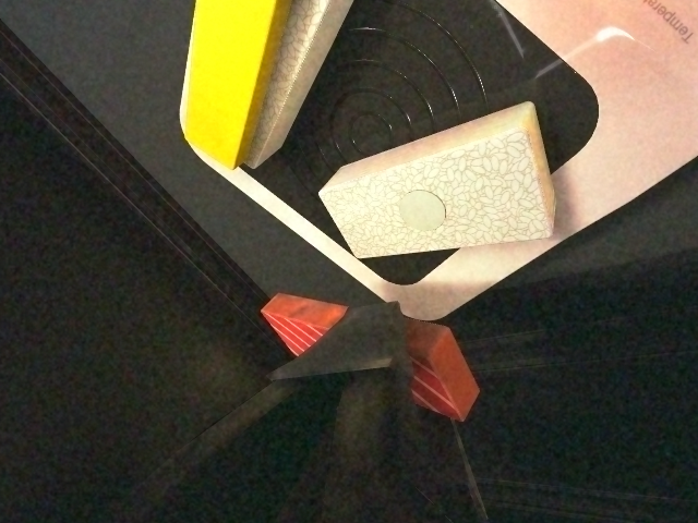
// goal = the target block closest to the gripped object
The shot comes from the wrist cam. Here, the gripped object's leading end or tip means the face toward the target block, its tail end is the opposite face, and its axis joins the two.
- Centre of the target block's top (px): (422, 212)
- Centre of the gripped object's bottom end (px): (362, 332)
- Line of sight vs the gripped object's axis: 67 deg
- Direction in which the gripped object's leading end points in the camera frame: [0.59, -0.63, 0.49]
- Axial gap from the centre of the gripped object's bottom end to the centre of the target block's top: 36 mm
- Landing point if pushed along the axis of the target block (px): (398, 261)
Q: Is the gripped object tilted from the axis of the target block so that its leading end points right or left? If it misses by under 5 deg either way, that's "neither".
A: Right
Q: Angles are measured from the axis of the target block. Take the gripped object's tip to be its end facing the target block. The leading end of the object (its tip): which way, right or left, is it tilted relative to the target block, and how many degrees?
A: Right, 11°
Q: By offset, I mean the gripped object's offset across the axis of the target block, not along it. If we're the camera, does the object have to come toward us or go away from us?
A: toward us
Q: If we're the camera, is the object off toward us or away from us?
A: away from us
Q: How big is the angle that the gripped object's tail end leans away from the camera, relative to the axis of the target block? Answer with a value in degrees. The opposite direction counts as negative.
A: 10
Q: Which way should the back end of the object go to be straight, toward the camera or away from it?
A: Toward the camera, by 10°.
